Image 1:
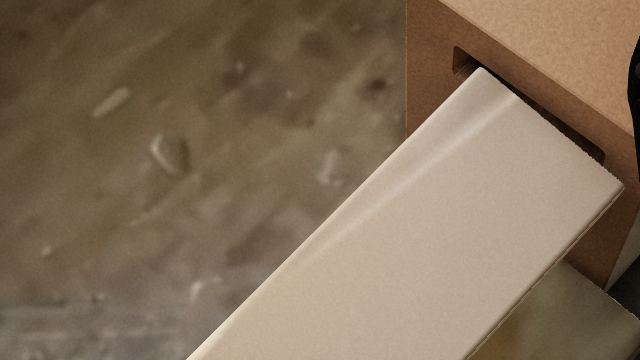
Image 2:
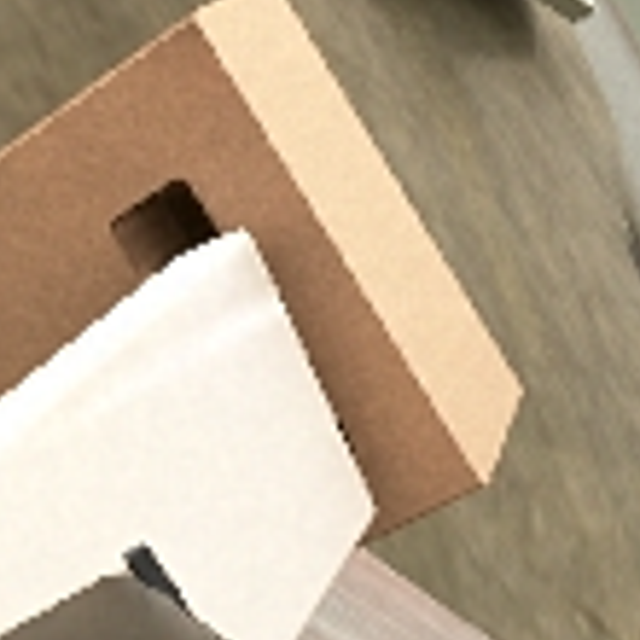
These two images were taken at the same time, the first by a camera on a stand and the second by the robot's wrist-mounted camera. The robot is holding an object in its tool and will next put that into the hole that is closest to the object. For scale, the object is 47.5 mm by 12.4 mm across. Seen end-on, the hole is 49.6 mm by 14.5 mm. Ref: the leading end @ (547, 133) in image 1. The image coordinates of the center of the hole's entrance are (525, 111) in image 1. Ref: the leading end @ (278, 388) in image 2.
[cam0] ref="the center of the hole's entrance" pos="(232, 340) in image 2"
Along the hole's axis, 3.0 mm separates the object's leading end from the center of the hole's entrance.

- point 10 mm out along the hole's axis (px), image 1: (500, 135)
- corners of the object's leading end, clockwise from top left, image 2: (174, 258), (247, 226), (379, 516), (306, 539)
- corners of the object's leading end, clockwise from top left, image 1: (479, 64), (627, 185), (614, 201), (474, 84)
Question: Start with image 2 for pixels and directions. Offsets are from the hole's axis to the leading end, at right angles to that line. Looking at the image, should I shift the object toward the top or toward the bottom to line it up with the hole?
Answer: Shift it toward the top of the image.
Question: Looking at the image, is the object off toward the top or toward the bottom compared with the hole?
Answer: It's off toward the bottom of the image.
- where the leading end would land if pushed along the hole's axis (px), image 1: (554, 125)
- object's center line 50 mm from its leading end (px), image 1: (415, 270)
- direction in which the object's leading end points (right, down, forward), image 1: [0.69, -0.68, 0.23]
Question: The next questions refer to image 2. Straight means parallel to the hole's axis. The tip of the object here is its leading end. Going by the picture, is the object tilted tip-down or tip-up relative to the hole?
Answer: tip-up
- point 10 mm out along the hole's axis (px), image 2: (215, 360)
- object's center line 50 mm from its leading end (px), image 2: (160, 522)
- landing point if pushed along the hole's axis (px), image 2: (283, 382)
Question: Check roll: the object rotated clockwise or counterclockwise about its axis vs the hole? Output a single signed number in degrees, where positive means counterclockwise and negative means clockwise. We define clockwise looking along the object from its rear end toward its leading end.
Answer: -8
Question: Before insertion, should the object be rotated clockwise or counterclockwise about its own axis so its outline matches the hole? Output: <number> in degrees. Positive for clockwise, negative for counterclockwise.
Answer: -8
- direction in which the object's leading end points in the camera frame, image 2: [0.40, -0.43, 0.81]
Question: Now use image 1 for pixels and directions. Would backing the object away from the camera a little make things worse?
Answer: No
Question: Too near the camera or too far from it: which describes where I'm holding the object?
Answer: Too near the camera.
